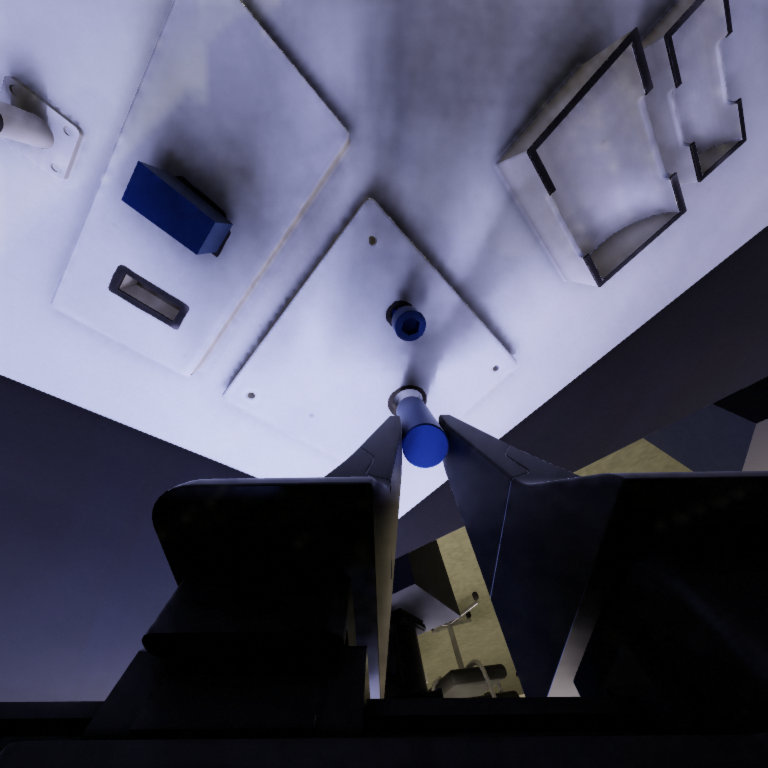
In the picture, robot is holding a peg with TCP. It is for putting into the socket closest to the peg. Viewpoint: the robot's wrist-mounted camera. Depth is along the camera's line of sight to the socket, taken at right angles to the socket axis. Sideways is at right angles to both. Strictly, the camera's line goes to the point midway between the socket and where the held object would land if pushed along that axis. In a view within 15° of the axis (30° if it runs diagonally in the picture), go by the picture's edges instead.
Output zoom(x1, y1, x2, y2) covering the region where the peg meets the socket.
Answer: zoom(340, 360, 540, 560)
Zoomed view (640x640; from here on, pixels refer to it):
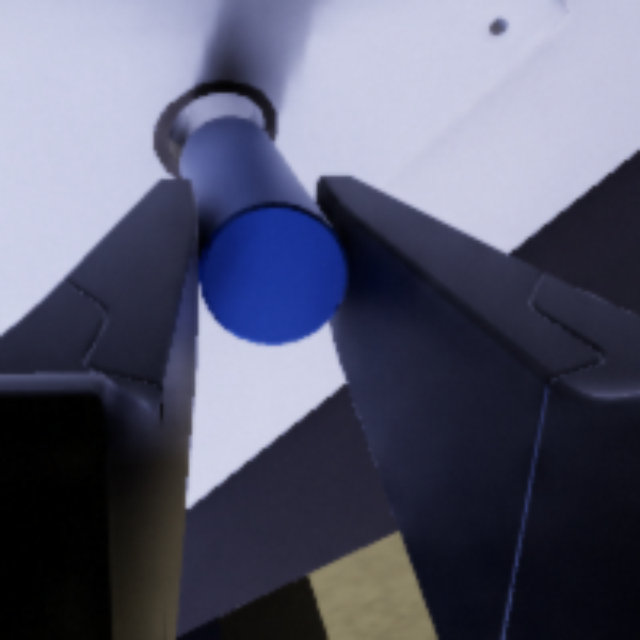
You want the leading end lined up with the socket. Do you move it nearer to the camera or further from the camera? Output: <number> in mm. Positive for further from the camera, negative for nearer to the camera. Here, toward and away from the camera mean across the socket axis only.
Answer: 0
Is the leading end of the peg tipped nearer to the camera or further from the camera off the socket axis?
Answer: Further
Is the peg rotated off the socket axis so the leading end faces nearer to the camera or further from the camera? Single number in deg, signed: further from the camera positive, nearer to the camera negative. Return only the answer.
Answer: 24
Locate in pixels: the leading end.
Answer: (228, 163)
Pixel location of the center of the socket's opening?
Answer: (217, 135)
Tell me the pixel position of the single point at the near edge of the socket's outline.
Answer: (201, 97)
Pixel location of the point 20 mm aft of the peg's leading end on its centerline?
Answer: (241, 197)
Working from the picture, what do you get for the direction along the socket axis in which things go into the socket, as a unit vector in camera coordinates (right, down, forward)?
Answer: [-0.15, -0.49, 0.86]
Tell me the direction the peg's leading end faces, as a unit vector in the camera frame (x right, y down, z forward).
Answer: [0.01, -0.14, 0.99]
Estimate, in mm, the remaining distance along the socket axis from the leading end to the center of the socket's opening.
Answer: 8 mm
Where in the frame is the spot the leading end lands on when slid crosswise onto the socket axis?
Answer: (228, 162)
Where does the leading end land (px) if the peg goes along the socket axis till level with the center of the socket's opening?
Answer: (217, 136)
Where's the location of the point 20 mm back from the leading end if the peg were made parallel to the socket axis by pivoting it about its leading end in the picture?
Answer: (262, 243)
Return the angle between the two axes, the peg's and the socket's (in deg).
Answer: 24
